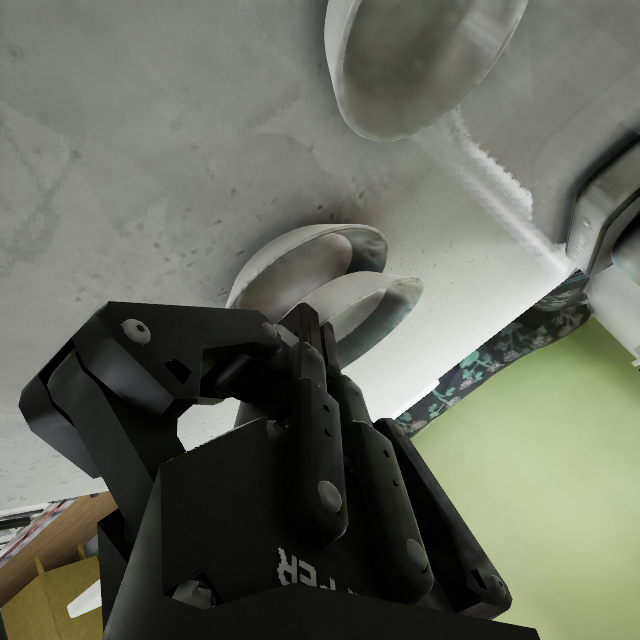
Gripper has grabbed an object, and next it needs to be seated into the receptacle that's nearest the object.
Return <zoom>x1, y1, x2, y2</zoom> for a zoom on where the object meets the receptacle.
<zoom>190, 130, 520, 460</zoom>
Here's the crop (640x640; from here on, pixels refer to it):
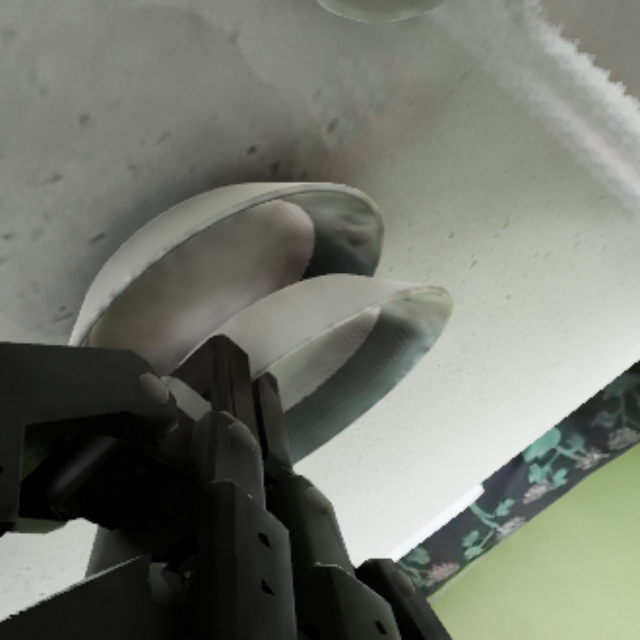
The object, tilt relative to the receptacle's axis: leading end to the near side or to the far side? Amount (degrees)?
Near side, 6°
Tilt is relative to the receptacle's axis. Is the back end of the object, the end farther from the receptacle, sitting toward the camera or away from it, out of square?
Away from it
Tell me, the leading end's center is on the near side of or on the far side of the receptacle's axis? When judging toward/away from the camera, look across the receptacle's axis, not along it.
Far side
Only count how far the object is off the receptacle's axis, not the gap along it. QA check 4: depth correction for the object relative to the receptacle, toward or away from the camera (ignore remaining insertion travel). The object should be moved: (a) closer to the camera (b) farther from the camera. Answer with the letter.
a
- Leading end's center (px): (251, 350)
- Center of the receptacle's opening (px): (230, 328)
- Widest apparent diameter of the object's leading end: 238 px
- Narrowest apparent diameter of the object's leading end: 77 px
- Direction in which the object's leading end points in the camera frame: [-0.55, -0.78, 0.30]
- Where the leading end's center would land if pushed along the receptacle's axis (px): (238, 331)
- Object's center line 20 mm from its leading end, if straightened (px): (297, 414)
